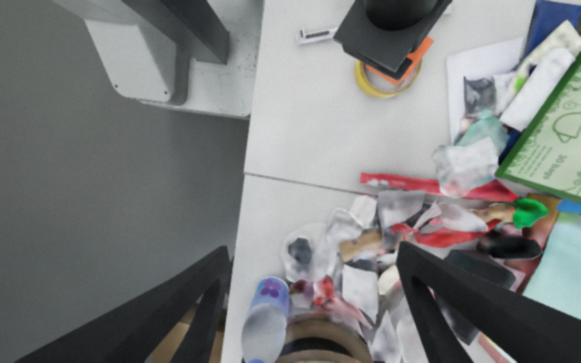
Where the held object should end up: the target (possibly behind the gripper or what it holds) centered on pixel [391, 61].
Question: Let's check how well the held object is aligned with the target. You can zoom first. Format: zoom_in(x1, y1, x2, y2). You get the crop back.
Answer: zoom_in(310, 20, 430, 140)
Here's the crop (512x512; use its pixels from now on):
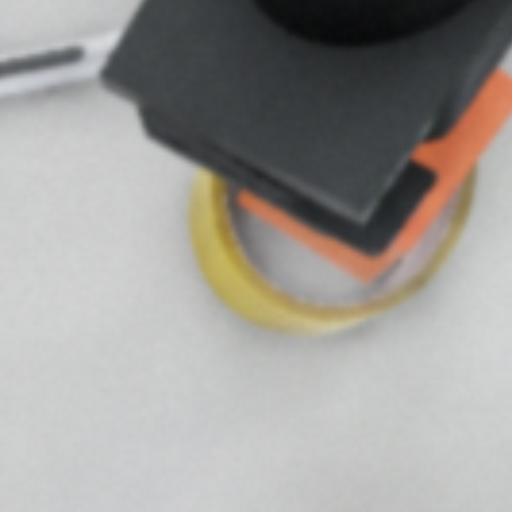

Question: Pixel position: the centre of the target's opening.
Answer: [345, 179]

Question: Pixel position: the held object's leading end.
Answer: [349, 175]

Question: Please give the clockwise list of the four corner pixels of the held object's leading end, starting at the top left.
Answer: [331, 59], [467, 147], [366, 288], [235, 203]

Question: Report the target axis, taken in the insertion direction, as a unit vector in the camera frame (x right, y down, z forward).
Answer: [0.04, -0.17, 0.98]

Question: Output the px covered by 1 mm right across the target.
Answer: 3.1

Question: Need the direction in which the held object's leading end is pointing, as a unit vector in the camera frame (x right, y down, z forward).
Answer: [0.18, -0.18, 0.97]

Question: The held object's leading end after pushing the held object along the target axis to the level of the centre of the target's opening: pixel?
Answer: [341, 182]

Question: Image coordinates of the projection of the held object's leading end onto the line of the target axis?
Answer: [353, 172]

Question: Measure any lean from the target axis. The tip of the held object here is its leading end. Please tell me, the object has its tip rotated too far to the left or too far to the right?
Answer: Too far to the right.

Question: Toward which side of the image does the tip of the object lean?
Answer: Right

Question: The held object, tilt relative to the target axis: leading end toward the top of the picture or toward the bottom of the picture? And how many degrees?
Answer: 1° up

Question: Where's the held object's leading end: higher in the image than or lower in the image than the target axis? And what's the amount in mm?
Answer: 1 mm lower
